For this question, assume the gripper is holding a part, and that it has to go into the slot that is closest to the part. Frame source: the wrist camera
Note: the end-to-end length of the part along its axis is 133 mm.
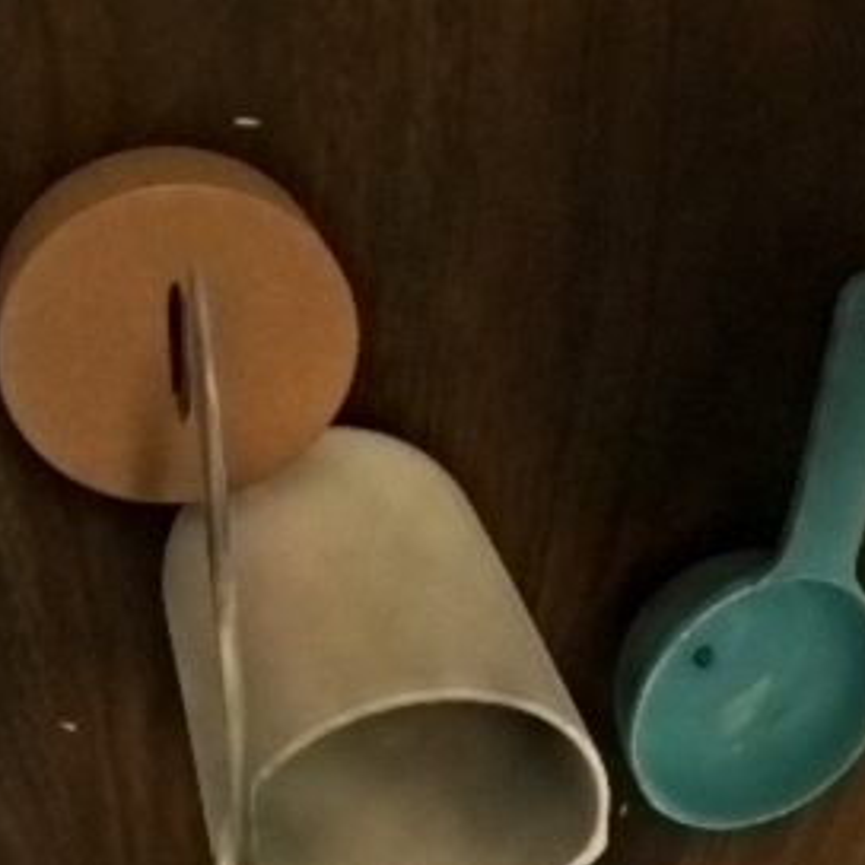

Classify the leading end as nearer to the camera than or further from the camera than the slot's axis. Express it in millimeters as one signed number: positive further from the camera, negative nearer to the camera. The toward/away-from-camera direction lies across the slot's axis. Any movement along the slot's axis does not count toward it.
-22.1

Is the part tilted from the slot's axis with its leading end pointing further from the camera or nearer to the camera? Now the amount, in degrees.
23 degrees nearer

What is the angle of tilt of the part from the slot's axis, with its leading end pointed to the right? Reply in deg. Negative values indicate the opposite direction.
9

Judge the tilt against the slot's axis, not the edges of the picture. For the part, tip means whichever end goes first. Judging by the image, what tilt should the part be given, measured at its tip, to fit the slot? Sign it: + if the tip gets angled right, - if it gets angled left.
-9°
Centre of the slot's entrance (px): [179, 354]
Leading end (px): [196, 323]
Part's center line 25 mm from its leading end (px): [208, 440]
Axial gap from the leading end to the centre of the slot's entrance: 35.9 mm
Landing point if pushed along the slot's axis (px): [170, 250]
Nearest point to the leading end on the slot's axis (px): [205, 438]
